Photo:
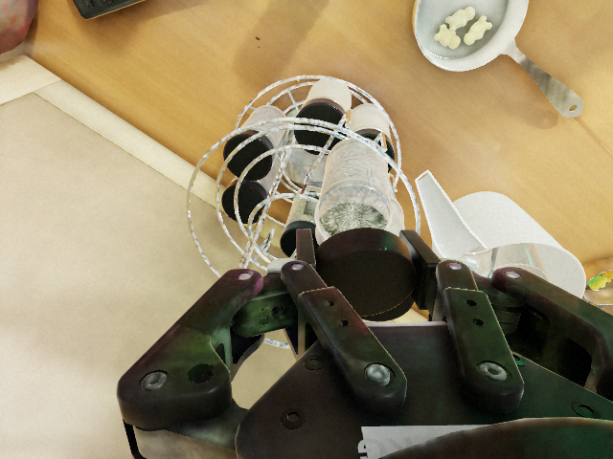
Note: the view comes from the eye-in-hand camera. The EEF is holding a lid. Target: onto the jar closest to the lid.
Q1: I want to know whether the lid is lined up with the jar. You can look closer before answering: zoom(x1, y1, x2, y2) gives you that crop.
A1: zoom(250, 100, 490, 340)
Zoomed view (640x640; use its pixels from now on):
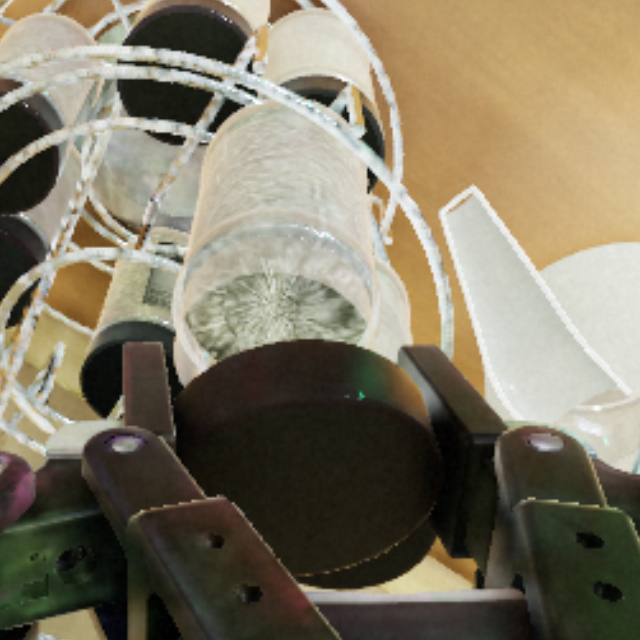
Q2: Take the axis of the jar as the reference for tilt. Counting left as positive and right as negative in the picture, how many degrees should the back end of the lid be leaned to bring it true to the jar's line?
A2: 9°
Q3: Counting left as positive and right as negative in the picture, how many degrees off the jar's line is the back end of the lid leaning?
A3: -9°
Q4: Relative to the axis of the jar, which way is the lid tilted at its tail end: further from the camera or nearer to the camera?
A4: further
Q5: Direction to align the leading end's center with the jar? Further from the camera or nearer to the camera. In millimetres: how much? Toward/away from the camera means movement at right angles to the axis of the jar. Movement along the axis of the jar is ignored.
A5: further, 5.6 mm
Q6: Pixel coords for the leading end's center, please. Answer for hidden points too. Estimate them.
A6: (291, 437)
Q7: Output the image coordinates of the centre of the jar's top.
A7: (275, 318)
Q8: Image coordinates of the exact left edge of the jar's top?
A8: (171, 314)
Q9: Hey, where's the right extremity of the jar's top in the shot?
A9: (381, 322)
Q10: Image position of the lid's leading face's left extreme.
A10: (159, 445)
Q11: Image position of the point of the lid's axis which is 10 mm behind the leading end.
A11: (300, 483)
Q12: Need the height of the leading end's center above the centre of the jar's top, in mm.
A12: 44.8 mm
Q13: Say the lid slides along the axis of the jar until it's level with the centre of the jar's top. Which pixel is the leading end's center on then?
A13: (295, 296)
